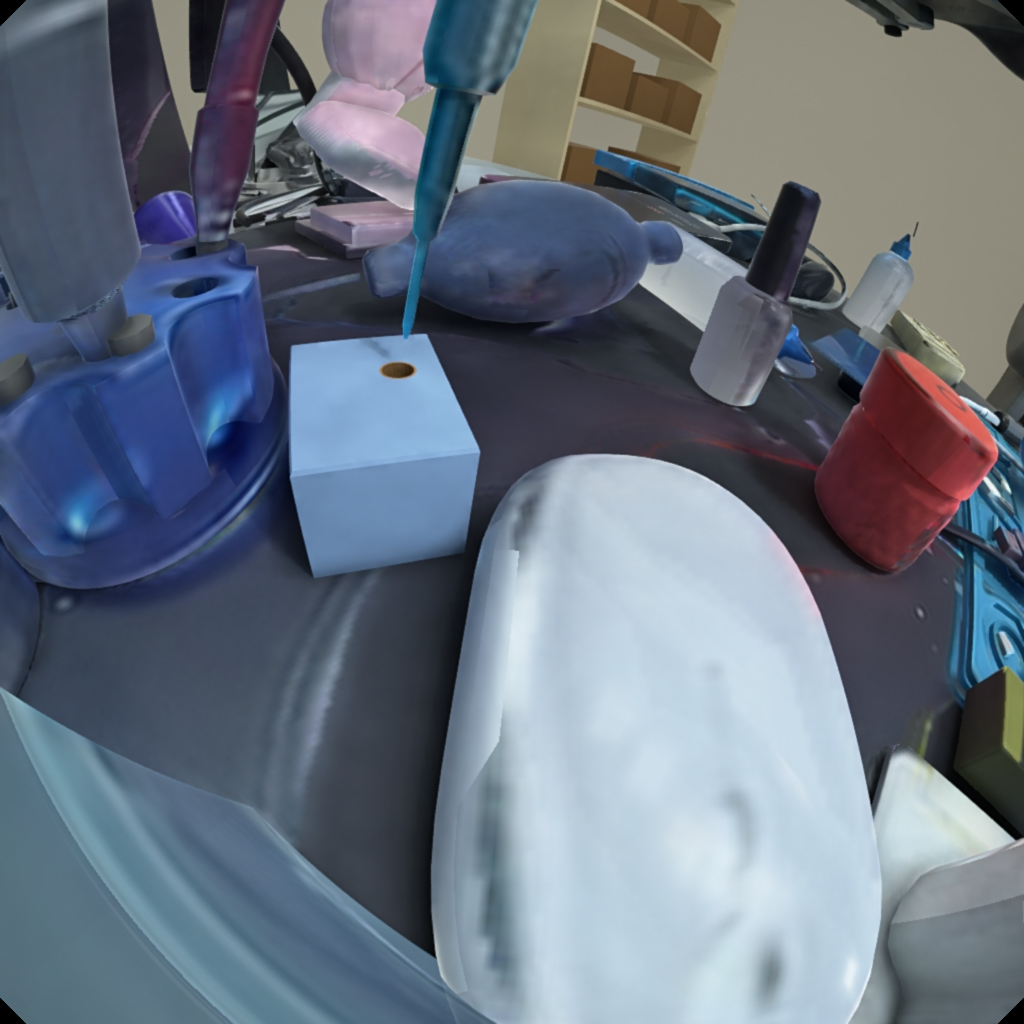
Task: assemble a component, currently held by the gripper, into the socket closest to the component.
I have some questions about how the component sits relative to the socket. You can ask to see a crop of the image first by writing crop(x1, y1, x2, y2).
crop(270, 180, 550, 460)
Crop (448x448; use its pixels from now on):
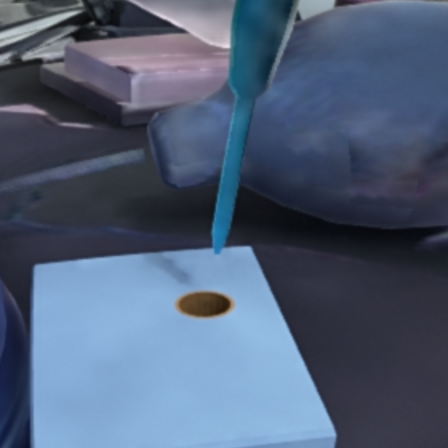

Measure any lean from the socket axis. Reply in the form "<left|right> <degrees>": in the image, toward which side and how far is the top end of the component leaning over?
right 6

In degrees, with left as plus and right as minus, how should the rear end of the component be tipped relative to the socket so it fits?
+6°

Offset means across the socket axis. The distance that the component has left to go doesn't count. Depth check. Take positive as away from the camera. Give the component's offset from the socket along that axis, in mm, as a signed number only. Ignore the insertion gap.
+2

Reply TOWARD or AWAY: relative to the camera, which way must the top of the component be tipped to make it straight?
TOWARD

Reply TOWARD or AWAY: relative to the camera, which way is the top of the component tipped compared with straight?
AWAY

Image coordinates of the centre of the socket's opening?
(204, 304)

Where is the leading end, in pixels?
(216, 253)

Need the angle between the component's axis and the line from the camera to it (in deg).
65

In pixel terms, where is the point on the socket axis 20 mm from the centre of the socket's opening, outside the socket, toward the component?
(213, 131)

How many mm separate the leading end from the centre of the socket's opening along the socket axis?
5 mm

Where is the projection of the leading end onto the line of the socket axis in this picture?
(206, 261)

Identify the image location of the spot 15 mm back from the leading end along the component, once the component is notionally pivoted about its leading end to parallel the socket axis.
(225, 122)

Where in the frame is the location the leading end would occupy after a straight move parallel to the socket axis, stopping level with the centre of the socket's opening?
(214, 295)
